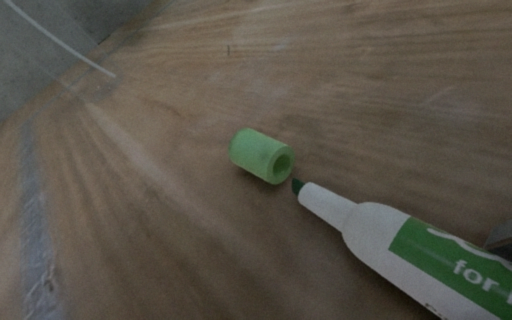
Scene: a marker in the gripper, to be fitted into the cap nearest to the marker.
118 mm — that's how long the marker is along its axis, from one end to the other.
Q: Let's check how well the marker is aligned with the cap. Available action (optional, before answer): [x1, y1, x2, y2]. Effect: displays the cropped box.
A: [250, 120, 410, 280]
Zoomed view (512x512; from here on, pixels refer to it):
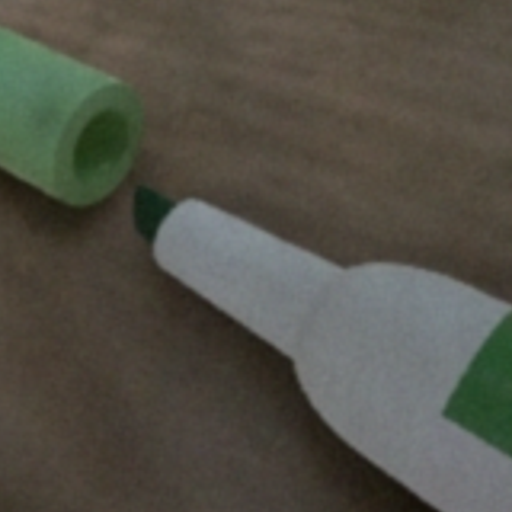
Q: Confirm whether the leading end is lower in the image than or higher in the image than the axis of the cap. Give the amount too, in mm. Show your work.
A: Leading end at (133, 197), cap at (101, 146)
Gap along the axis ≈ 6.6 mm
Pushed straight in, it lands at (90, 173)
Its miss has a component of 29.4 px down in the image
Scale that way ≈ 8.54 px/mm
Offset = 29.4 / 8.54 = 3.4 mm
Final answer: lower, 3.4 mm
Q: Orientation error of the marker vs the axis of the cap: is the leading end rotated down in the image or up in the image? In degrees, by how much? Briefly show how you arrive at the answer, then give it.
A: Leading end at (133, 197)
30 mm back along its center line: (406, 352)
If it were straight, that would be at (411, 348)
The difference has a component of 5.6 px down in the image
At about 12.14 px/mm, that's 5.6 / 12.14 = 0.5 mm
Its tail end leans asin(0.5 / 30) = 1° that way, so its leading end points up in the image
Final answer: up, 1 degree
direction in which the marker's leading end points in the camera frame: [-0.63, -0.36, 0.69]
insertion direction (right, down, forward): [-0.66, -0.35, 0.67]
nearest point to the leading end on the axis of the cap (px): (145, 168)
